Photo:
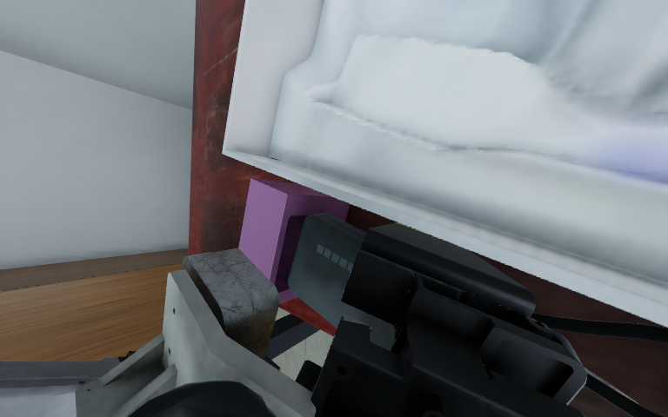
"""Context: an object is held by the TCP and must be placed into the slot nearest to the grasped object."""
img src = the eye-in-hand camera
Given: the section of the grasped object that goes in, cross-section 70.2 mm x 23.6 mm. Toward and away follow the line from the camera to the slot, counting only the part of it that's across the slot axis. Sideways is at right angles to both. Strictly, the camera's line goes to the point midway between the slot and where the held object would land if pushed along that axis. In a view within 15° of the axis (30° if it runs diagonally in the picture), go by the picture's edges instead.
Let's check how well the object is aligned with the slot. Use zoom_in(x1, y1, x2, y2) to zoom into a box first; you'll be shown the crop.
zoom_in(240, 140, 430, 330)
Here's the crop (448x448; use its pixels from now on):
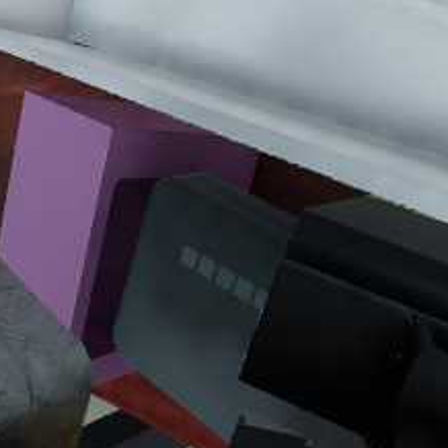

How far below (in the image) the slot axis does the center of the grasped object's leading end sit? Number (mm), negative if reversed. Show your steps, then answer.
Leading end at (150, 255), slot at (122, 270)
Gap along the axis ≈ 7.2 mm
Pushed straight in, it lands at (137, 247)
Its miss has a component of 27.1 px up in the image
Scale that way ≈ 2.81 px/mm
Offset = 27.1 / 2.81 = 9.6 mm
Final answer: -9.6

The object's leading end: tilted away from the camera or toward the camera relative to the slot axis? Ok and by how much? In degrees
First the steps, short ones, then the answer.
If it were straight, the object would be seen about 51° from end-on
It's seen about 60° from end-on
Its back end leans 60 - 51 = 9° away from the camera, so its leading end points toward the camera
Final answer: Toward, 9 degrees

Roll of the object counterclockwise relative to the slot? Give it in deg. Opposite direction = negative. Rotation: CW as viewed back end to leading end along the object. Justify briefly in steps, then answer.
Across its leading end, its midline runs from (129, 326) to (172, 177)
Matched to the slot, that would run from (127, 328) to (175, 177)
So it's rolled about 3° counterclockwise
Final answer: 3
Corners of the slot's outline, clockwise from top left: (115, 178), (167, 177), (127, 347), (75, 365)
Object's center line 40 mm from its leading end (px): (239, 314)
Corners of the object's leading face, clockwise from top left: (151, 181), (192, 174), (149, 317), (108, 337)
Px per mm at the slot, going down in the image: 2.8
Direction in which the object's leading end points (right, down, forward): [-0.79, -0.39, 0.48]
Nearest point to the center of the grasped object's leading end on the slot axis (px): (135, 278)
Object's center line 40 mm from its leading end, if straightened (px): (233, 307)
